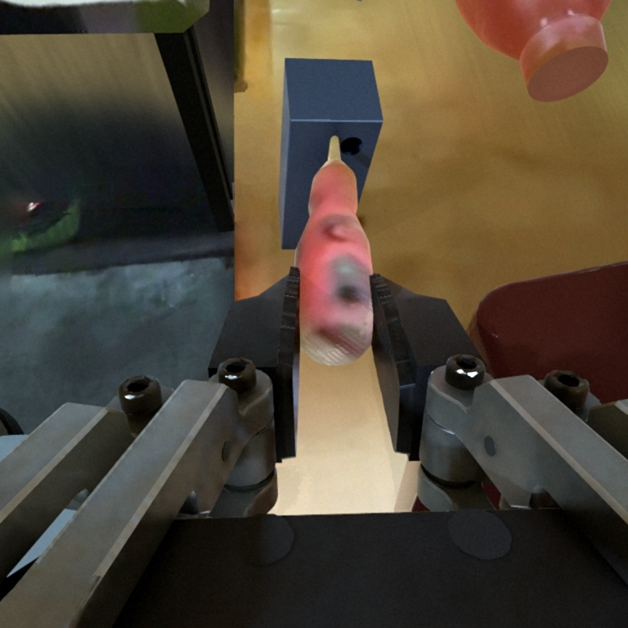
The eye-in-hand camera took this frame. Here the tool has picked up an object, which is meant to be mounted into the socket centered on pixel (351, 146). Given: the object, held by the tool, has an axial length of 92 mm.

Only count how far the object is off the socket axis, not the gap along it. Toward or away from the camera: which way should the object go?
Away from the camera

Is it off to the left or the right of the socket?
left

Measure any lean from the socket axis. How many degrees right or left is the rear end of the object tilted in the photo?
3.1° left.

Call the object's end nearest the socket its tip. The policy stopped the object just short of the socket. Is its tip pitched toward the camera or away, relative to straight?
Its tip is pitched away from the camera.

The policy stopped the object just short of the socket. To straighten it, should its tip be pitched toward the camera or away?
Its tip should be pitched toward the camera.
